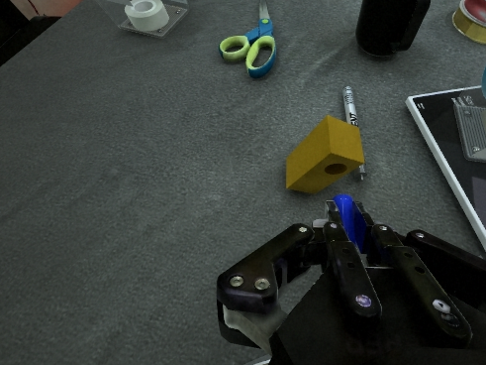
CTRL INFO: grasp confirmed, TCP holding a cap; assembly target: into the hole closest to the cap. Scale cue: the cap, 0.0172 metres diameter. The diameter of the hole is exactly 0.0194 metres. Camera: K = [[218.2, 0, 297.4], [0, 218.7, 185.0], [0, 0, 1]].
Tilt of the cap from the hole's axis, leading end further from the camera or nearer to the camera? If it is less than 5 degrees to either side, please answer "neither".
further
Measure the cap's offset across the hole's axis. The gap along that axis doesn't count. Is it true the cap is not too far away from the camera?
No
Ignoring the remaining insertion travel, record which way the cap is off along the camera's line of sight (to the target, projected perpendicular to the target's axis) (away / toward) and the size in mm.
Away, 7.3 mm
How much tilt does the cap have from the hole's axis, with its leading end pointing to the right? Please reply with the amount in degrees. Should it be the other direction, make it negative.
2
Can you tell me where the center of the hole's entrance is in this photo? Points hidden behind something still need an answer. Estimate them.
(335, 169)
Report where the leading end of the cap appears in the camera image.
(342, 199)
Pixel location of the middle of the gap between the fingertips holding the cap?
(343, 213)
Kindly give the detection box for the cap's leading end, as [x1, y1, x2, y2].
[331, 193, 352, 204]
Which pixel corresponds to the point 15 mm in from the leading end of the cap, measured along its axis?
(343, 215)
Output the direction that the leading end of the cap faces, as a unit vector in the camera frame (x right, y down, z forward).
[0.05, -0.83, 0.55]
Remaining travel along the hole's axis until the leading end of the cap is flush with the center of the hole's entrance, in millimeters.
24.7 mm
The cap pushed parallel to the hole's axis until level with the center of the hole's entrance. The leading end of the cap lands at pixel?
(339, 172)
